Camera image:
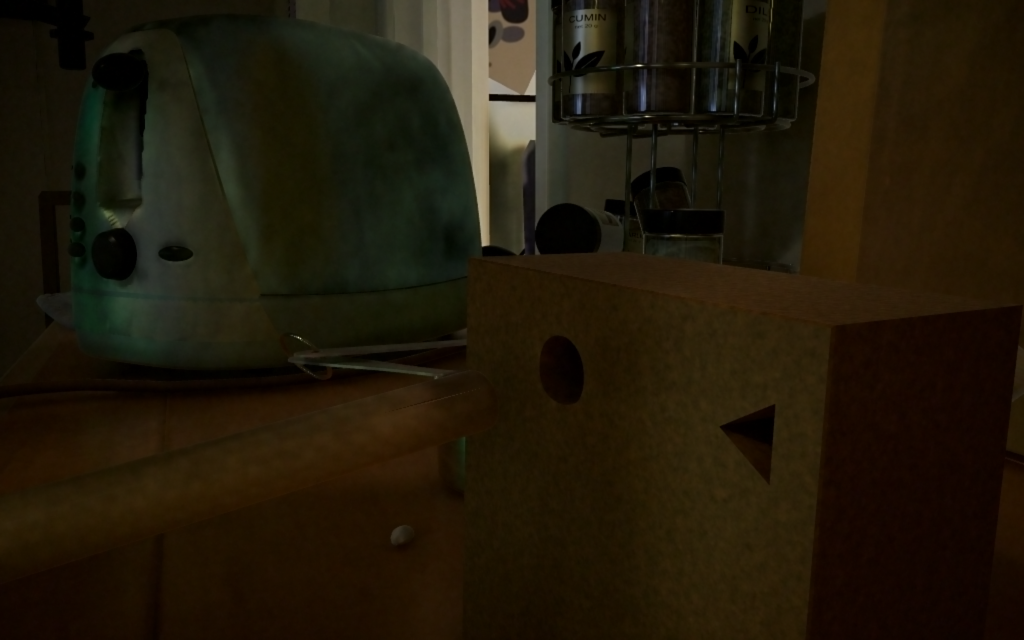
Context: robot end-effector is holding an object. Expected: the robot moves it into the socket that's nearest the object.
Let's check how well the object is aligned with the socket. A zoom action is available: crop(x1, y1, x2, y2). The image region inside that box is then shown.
crop(310, 230, 680, 600)
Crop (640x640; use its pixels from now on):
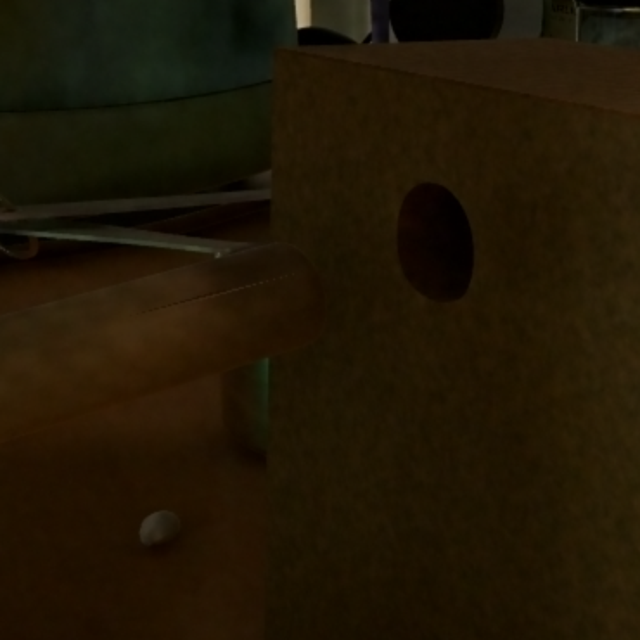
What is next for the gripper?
Swing the object's back end 7 deg toward the top of the picture and 2 deg to the near side, pivoting on its leading end. Move the object 2.9 mm toward the top of the picture. Then slide it straight in.
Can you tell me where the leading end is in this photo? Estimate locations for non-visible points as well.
(310, 290)
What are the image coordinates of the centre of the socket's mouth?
(433, 245)
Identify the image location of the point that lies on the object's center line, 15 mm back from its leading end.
(172, 329)
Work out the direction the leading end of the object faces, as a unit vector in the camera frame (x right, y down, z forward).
[0.84, -0.20, 0.50]
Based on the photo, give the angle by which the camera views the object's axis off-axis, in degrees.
63 deg
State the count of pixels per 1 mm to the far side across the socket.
5.5
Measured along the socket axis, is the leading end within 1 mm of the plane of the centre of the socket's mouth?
No
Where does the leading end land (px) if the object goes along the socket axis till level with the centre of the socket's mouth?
(435, 274)
